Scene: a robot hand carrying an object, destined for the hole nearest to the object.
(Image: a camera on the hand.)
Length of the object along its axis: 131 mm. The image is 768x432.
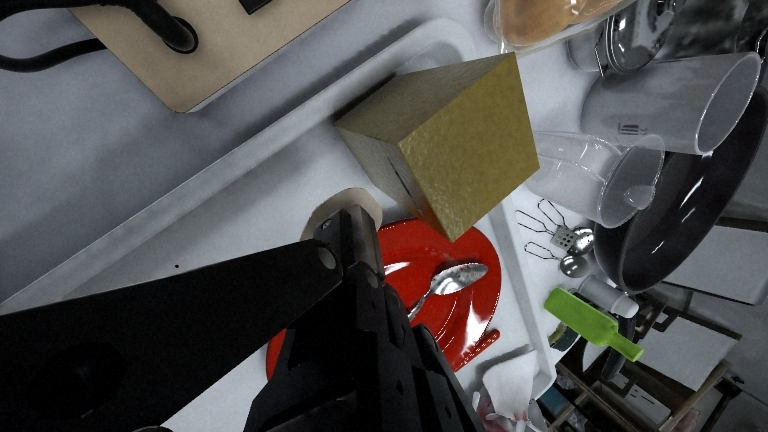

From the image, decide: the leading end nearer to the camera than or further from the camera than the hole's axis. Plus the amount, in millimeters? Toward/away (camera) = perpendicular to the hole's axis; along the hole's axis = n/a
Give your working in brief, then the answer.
Leading end at (373, 198), hole at (406, 188)
Gap along the axis ≈ 16.3 mm
Pushed straight in, it lands at (401, 176)
Its miss has a component of 3.4 px nearer to the camera
Scale that way ≈ 0.48 px/mm
Offset = 3.4 / 0.48 = 7.1 mm
=> nearer, 7.1 mm
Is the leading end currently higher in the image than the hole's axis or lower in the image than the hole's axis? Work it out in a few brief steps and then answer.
Leading end at (373, 198), hole at (406, 188)
Gap along the axis ≈ 16.3 mm
Pushed straight in, it lands at (401, 176)
Its miss has a component of 12.4 px toward the top of the picture
Scale that way ≈ 2.09 px/mm
Offset = 12.4 / 2.09 = 5.9 mm
=> higher
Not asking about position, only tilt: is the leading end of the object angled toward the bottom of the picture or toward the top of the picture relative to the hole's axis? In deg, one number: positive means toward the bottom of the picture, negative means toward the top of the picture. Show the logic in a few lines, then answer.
Leading end at (373, 198)
10 mm back along its center line: (358, 213)
If it were straight, that would be at (356, 212)
The difference has a component of 1.6 px toward the bottom of the picture
At about 2.2 px/mm, that's 1.6 / 2.2 = 0.7 mm
Its back end leans asin(0.7 / 10) = 4° that way, so its leading end points toward the top of the picture
=> -4
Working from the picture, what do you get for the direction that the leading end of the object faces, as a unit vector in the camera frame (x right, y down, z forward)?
[0.72, -0.69, 0.09]
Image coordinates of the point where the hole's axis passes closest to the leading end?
(380, 209)
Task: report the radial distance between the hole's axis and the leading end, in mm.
9.3 mm
